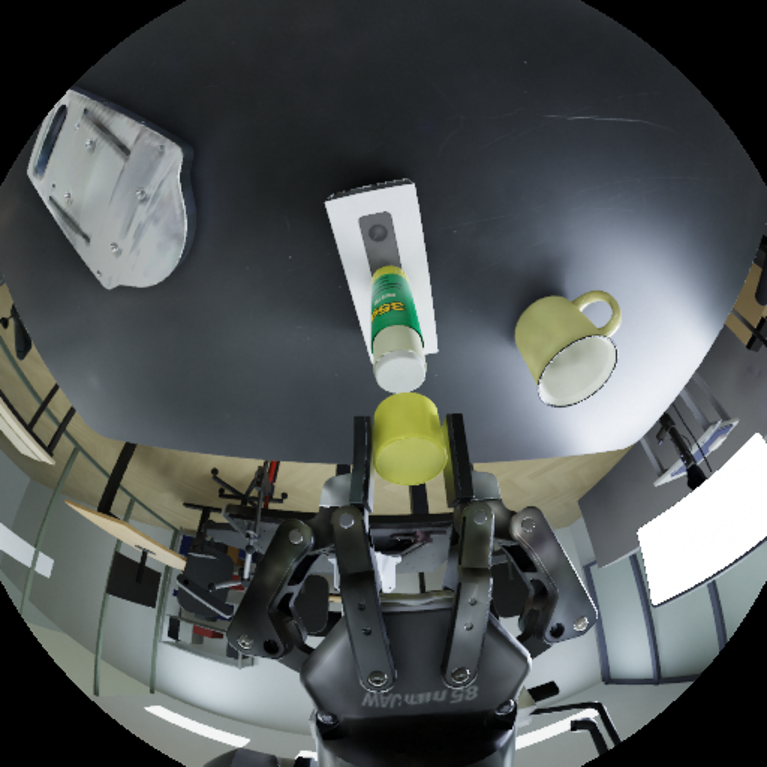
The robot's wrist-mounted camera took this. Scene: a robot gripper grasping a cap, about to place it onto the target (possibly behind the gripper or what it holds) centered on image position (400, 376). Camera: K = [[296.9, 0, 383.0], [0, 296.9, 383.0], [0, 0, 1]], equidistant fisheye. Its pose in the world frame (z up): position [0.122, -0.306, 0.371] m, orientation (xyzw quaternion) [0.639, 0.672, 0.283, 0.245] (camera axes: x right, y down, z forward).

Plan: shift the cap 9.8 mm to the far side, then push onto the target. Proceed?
Not yet. That move goes the wrong way. Tilt the cap's rear end 13° to the far side, pivoting on its leading end. Shift the cap 9.8 mm to the near side. Then guide it straight on.
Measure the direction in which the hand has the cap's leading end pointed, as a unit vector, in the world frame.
[0.22, 0.04, -0.98]
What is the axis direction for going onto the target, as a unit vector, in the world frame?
[0.00, 0.00, -1.00]
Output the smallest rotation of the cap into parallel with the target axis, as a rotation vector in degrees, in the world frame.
[-2, 12, 0]
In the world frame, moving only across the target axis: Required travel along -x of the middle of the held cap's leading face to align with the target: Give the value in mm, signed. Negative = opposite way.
9.6
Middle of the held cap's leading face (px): (406, 418)
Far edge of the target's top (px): (402, 394)
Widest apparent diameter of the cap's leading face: 64 px
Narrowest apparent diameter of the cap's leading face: 50 px
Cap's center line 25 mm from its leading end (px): (410, 456)
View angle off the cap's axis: 38°
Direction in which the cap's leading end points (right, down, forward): [0.00, -0.52, 0.85]
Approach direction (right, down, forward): [-0.03, -0.69, 0.72]
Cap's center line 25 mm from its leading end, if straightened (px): (410, 464)
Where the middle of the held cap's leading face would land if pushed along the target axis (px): (403, 390)
